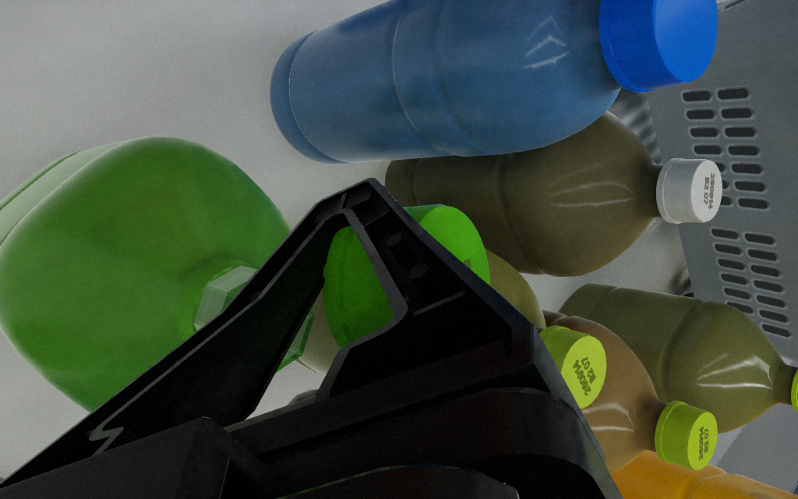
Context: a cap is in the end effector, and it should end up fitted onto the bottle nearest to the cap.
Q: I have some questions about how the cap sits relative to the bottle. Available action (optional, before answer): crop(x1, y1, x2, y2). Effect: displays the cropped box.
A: crop(150, 130, 510, 490)
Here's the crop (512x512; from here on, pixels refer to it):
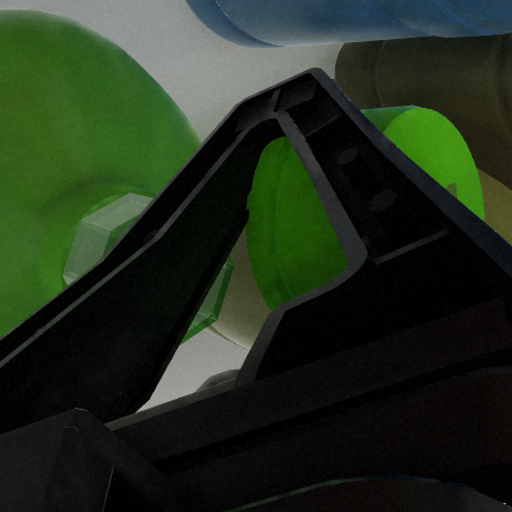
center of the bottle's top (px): (166, 276)
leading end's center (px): (325, 223)
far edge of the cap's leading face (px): (388, 252)
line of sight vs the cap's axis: 51°
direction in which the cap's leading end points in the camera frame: [-0.80, 0.06, 0.60]
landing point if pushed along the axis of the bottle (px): (211, 199)

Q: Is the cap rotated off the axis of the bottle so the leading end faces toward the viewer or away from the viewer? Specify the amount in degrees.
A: toward, 13°

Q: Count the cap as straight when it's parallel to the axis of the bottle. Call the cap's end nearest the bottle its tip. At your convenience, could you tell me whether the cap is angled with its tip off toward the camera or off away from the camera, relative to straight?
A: Toward

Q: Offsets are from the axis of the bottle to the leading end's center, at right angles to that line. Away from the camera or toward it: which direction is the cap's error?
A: Away from the camera.

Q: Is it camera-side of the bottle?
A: No.

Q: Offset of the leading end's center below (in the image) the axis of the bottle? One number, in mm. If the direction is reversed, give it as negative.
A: -15

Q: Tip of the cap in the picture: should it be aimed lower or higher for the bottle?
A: higher

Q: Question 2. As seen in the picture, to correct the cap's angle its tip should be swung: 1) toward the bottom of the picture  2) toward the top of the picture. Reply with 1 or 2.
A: 2
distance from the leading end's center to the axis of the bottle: 15 mm
